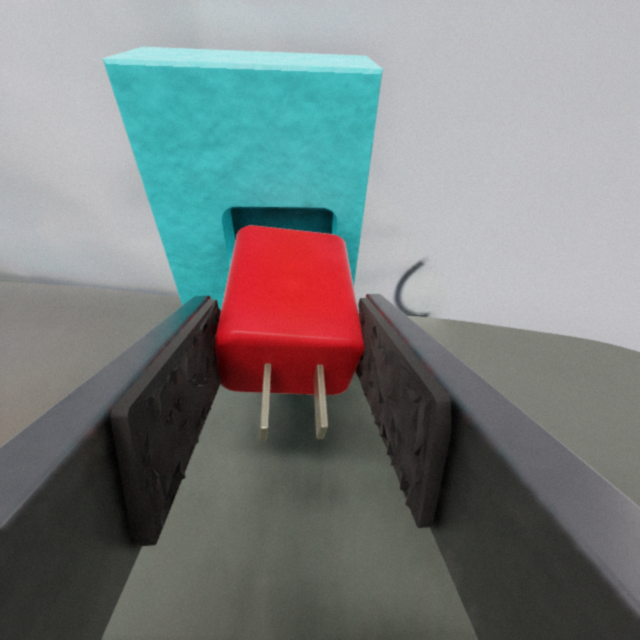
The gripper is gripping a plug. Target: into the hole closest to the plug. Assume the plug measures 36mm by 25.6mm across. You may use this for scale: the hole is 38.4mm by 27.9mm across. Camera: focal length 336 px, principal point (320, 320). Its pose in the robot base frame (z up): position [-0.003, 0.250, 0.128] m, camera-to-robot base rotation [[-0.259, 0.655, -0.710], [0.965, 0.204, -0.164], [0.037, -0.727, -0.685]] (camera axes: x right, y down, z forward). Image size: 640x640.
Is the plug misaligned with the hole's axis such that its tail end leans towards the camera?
No
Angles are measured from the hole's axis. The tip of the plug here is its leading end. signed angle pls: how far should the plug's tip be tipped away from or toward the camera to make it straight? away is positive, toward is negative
+4°
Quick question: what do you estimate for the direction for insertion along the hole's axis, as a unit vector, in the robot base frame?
[-0.95, -0.30, 0.00]
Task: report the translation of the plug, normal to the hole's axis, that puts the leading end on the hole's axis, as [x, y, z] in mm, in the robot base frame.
[0.9, -2.9, 3.2]
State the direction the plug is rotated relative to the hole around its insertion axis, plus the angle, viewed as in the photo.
clockwise, 7°
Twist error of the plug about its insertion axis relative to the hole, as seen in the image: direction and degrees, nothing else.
clockwise 7°
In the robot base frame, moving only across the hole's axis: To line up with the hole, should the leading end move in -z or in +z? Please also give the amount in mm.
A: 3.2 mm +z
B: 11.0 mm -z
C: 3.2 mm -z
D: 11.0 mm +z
A
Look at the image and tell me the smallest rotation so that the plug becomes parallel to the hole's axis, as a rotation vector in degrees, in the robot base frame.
[1, -3, -1]
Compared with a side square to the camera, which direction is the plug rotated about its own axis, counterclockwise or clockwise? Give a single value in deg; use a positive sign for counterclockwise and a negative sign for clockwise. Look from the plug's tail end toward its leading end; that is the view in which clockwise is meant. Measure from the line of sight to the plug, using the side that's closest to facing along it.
-5
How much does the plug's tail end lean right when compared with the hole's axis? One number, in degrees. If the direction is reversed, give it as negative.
1
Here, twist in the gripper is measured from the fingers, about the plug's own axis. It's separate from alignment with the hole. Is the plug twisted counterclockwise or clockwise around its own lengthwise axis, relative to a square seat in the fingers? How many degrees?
7° clockwise
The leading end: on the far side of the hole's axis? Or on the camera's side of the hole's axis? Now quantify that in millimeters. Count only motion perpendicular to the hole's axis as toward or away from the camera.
2.9 mm to the far side
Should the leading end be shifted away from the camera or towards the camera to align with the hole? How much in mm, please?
2.9 mm towards
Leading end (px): (290, 259)
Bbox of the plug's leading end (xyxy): [237, 221, 347, 290]
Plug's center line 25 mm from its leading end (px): (289, 310)
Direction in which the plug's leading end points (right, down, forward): [-0.05, -0.73, 0.68]
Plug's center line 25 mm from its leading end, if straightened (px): (288, 306)
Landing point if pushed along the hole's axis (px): (290, 253)
